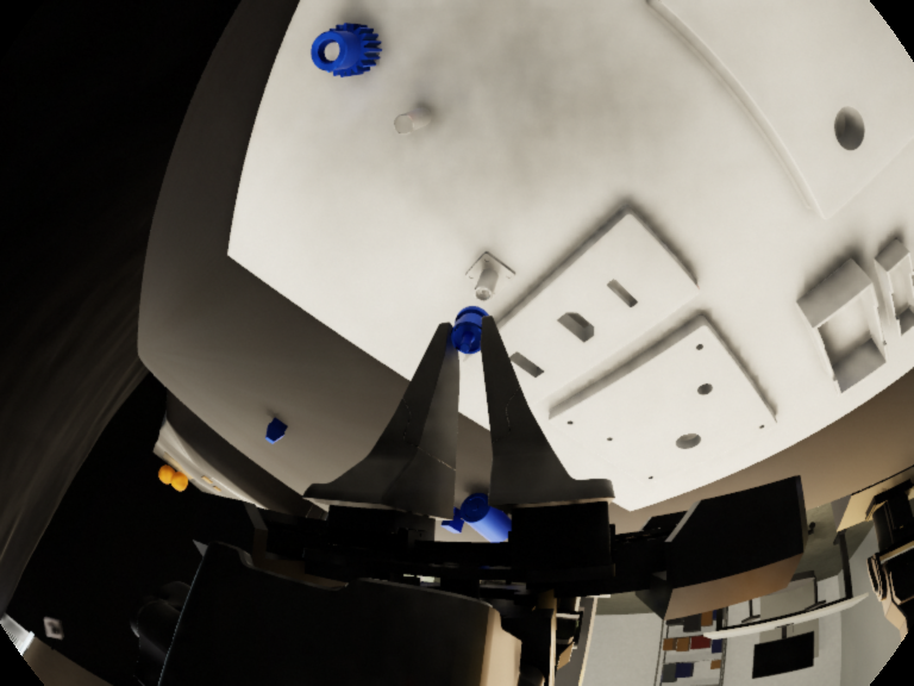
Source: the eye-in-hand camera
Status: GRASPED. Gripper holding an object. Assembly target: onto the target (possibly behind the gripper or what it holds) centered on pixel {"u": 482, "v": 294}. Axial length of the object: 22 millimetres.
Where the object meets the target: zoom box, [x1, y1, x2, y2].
[390, 260, 540, 410]
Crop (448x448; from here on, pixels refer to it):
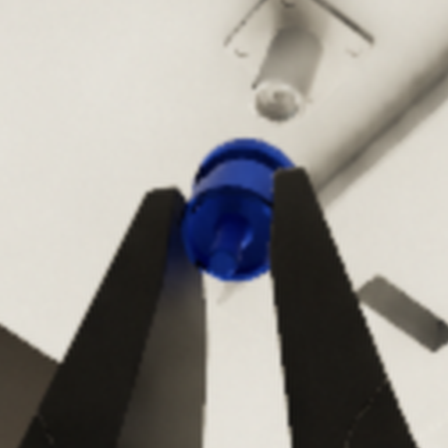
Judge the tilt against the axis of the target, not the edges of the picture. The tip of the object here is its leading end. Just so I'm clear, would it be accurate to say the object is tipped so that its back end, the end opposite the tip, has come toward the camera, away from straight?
Yes
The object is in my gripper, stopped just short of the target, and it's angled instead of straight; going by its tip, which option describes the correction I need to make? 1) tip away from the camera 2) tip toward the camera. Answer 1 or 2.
2
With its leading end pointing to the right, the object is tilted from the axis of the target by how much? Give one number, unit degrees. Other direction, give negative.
-1
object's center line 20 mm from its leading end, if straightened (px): (210, 288)
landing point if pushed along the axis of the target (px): (271, 125)
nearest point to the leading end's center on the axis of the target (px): (253, 165)
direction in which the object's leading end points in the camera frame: [0.18, -0.46, 0.87]
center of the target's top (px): (276, 104)
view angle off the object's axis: 26 degrees
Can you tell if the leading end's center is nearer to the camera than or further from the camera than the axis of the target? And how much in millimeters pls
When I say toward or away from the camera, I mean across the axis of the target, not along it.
further, 4 mm
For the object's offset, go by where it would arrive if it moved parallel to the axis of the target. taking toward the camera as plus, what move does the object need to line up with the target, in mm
+4 mm
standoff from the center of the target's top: 14 mm
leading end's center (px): (248, 186)
